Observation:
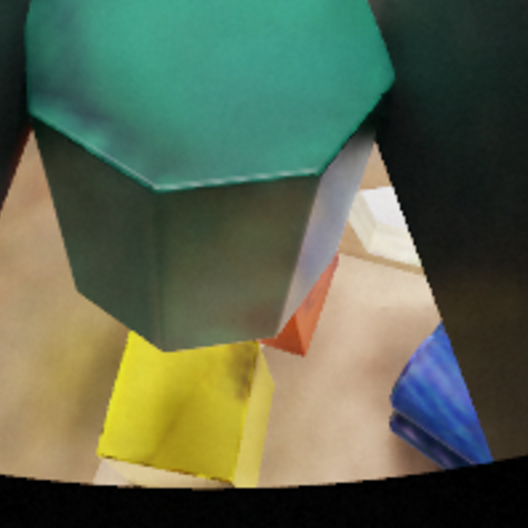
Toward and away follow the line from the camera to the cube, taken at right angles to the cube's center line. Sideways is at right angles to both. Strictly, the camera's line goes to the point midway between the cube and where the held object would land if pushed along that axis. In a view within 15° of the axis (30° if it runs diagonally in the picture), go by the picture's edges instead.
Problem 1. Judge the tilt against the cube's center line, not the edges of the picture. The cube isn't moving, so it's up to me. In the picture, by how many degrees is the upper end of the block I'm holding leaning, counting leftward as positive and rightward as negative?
-11°
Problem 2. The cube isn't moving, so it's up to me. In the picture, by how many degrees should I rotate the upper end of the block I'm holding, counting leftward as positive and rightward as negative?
11°
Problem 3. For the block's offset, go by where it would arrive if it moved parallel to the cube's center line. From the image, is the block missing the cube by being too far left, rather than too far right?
No
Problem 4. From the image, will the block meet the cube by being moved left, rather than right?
Yes
